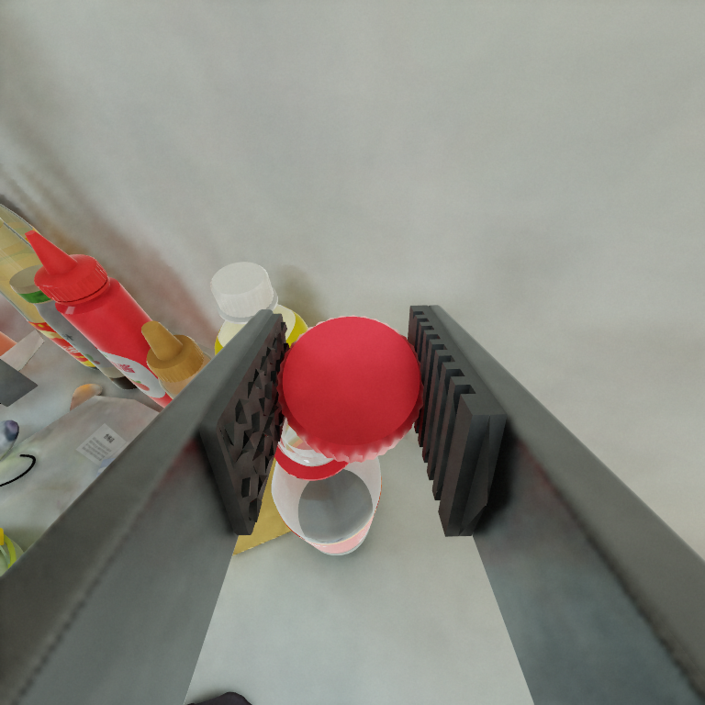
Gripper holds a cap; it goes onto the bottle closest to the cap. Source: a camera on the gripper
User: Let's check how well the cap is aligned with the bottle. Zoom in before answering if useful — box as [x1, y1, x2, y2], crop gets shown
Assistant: [220, 250, 500, 530]
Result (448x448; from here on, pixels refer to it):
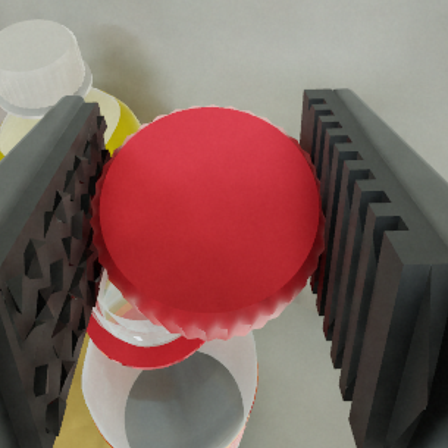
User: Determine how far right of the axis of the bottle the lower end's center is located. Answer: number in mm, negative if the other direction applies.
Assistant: +12.2
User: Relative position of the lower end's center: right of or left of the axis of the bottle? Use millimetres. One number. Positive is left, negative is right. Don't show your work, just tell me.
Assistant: -12.2
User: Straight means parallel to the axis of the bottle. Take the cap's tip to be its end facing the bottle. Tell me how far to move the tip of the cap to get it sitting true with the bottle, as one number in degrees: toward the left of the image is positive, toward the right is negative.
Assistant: 3°
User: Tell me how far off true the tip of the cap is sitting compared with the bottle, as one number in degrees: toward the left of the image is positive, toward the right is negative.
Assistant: -3°
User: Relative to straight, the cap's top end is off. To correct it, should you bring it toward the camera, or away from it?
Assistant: away
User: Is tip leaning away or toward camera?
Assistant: away
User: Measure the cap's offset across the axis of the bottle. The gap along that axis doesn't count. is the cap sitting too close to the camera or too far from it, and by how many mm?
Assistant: too close to the camera, 8.4 mm
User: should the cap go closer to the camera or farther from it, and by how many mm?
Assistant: farther from the camera, 8.4 mm
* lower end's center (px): (210, 238)
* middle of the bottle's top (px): (144, 265)
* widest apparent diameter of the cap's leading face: 196 px
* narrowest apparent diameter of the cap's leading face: 190 px
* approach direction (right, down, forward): [0.00, 0.61, 0.80]
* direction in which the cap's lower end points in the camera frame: [0.01, 0.44, 0.90]
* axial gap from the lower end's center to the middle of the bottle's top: 22.8 mm
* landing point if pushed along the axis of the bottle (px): (211, 294)
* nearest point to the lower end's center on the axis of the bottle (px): (128, 205)
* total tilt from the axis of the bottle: 11°
